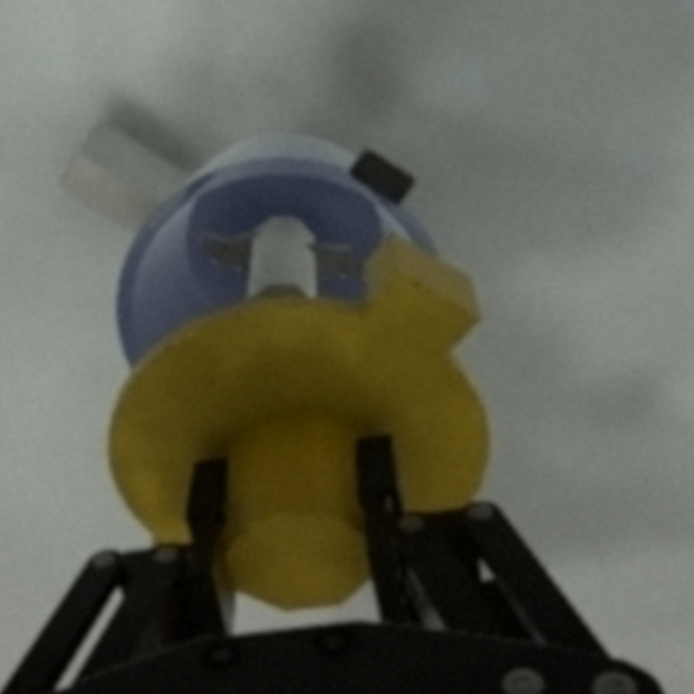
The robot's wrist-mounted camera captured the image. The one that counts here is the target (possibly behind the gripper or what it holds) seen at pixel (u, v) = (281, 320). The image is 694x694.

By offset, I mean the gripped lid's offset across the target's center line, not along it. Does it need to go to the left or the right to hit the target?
left
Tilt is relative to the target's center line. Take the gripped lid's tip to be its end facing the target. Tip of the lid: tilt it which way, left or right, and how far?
2° to the right
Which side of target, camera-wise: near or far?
Far.
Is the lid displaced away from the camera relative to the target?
Yes
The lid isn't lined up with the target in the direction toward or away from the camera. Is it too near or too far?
Too far
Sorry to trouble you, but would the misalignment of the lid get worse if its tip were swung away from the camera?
No
